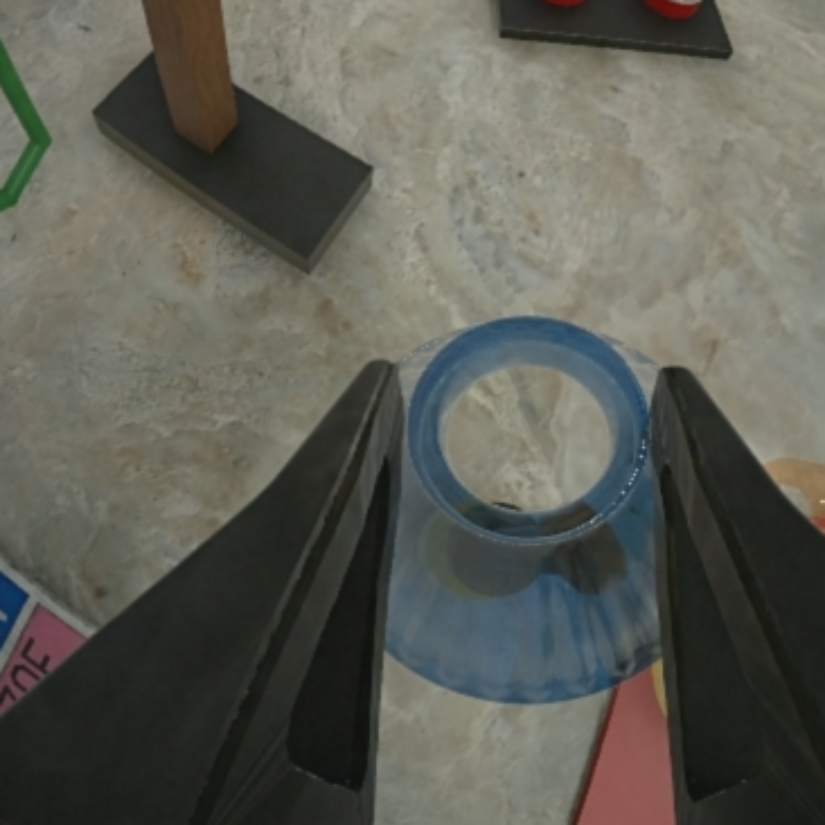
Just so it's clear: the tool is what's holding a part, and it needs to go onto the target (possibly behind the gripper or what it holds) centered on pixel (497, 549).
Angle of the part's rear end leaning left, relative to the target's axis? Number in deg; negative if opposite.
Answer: +14
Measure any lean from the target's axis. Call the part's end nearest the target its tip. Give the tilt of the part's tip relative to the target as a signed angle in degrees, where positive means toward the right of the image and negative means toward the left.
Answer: +14°
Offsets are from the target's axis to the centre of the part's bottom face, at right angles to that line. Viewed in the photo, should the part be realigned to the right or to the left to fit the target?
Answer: Right
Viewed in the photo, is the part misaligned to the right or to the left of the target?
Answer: Left
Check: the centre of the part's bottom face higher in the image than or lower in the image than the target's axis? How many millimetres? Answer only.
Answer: 10.6 mm higher
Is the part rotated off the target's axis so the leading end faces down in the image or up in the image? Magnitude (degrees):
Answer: 4 deg down
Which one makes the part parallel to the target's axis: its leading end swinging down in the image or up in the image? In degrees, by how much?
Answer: 4 deg up
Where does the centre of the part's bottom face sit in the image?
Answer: (526, 505)
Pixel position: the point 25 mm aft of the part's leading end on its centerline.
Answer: (526, 489)
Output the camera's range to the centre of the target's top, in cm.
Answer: 21.1 cm
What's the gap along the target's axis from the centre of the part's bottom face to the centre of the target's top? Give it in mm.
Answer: Can't tell exactly from nearly end-on: roughly 35 to 57 mm. A side view would help.
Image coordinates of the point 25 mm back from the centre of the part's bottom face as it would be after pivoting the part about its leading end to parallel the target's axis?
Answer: (556, 497)
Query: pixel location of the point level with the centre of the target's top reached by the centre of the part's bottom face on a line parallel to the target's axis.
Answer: (491, 514)
